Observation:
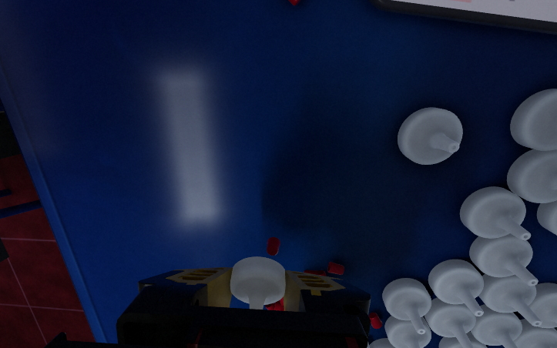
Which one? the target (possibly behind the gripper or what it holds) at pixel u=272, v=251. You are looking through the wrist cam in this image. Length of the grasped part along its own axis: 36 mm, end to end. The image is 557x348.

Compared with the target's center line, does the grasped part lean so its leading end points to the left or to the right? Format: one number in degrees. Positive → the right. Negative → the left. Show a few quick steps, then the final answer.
Leading end at [258, 274]
20 mm back along its center line: [256, 305]
If it were straight, that would be at [253, 297]
The difference has a component of 4.2 px to the right
At about 1.89 px/mm, that's 4.2 / 1.89 = 2.2 mm
Its tail end leans asin(2.2 / 20) = 6° that way, so its leading end points to the left
=> -6
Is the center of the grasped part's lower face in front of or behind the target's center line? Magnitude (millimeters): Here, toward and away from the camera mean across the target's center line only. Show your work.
Leading end at [258, 274], target at [272, 251]
Gap along the axis ≈ 11.5 mm
Pushed straight on, it lands at [261, 262]
Its miss has a component of 13.3 px away from the viewer
Scale that way ≈ 1.35 px/mm
Offset = 13.3 / 1.35 = 9.9 mm
=> 9.9 mm behind
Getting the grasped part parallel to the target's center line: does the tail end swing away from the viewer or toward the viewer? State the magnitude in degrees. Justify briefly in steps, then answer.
Leading end at [258, 274]
20 mm back along its center line: [256, 305]
If it were straight, that would be at [253, 297]
The difference has a component of 7.9 px away from the viewer
At about 1.45 px/mm, that's 7.9 / 1.45 = 5.4 mm
Its tail end leans asin(5.4 / 20) = 16° that way, so its leading end points toward the viewer
=> 16 degrees toward
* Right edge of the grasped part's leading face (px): [285, 277]
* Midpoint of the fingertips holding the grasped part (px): [258, 279]
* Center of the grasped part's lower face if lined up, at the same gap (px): [270, 262]
